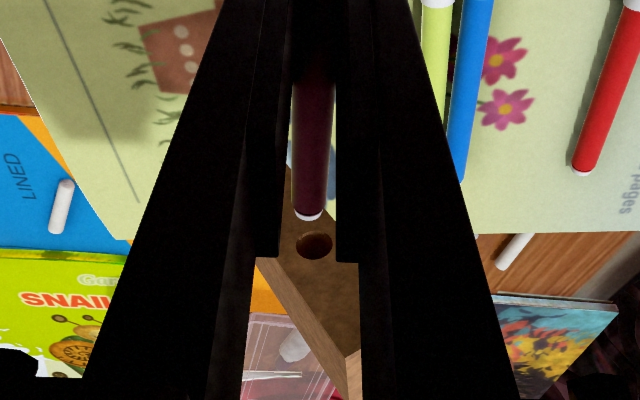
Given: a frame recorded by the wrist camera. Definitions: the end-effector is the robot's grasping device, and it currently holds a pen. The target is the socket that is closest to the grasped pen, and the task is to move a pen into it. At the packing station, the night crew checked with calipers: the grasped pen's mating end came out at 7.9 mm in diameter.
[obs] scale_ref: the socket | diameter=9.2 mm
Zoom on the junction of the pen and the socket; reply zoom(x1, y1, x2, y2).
zoom(200, 120, 420, 340)
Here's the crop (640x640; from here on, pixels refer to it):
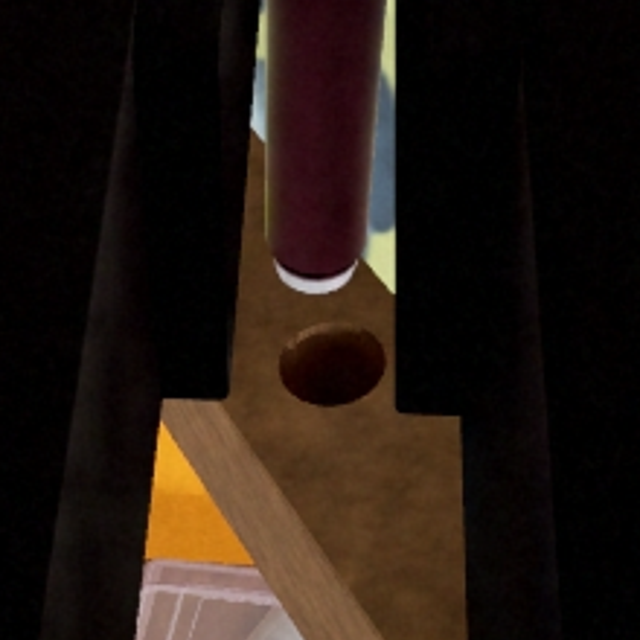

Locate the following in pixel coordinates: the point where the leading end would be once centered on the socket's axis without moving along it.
(320, 270)

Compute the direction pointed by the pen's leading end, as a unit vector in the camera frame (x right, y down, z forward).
[-0.04, 0.63, 0.78]

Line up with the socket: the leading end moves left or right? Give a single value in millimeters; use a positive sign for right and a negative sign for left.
+0.5

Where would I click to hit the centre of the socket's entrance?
(332, 363)

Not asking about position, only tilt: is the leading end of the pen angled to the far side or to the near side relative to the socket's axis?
far side

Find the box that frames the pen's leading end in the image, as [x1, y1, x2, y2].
[274, 240, 354, 304]

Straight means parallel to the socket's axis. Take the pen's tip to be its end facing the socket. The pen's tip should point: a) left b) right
b

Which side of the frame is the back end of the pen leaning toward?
Right

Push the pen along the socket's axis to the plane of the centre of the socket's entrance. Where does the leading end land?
(327, 364)

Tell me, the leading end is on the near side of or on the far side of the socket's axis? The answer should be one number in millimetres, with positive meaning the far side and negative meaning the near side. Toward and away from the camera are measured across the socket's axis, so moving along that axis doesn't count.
-0.1

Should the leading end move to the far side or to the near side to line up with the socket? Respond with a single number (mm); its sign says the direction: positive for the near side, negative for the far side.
-0.1

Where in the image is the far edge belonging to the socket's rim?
(326, 322)
